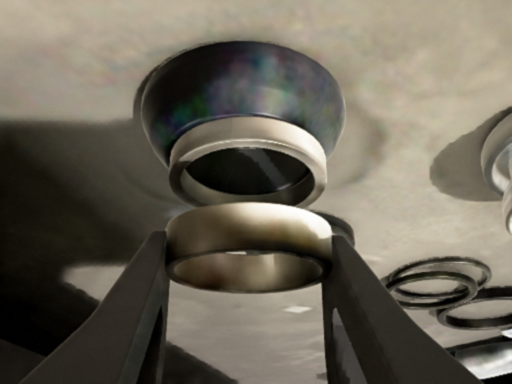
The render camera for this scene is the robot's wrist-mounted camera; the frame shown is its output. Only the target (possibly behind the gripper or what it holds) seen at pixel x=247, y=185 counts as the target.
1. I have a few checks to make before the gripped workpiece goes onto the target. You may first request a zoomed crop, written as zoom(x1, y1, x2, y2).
zoom(60, 80, 360, 380)
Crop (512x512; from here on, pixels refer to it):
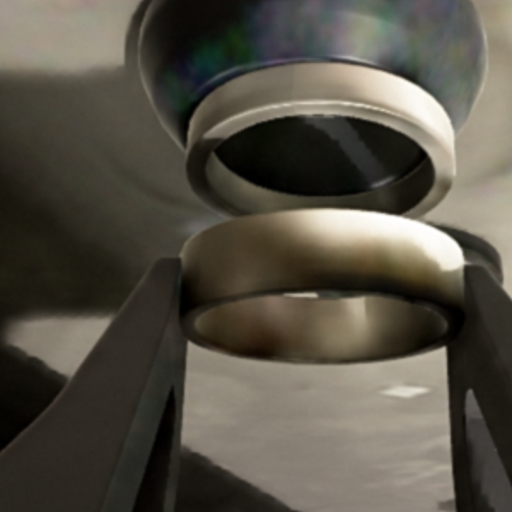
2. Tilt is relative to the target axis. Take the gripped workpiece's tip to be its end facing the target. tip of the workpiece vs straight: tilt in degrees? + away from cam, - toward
-7°
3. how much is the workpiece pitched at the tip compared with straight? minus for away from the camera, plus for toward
+7°
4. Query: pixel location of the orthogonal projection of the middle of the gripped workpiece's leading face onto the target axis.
x=318, y=270
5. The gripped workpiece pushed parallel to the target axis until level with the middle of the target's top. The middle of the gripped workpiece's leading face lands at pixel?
x=323, y=168
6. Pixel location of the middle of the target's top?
x=320, y=179
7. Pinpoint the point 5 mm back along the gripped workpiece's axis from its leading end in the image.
x=321, y=299
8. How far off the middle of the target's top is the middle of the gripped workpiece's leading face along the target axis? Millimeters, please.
13.2 mm
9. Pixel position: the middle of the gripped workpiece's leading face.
x=321, y=260
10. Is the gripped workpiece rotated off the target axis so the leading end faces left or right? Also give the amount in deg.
0°
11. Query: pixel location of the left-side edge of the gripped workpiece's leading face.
x=180, y=259
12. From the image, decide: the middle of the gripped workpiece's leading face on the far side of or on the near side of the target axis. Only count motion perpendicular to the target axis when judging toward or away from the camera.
Near side
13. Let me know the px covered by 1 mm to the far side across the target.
3.9
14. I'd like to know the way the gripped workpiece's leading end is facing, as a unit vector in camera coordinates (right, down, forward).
[0.00, -0.92, 0.39]
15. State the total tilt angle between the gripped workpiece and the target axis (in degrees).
7
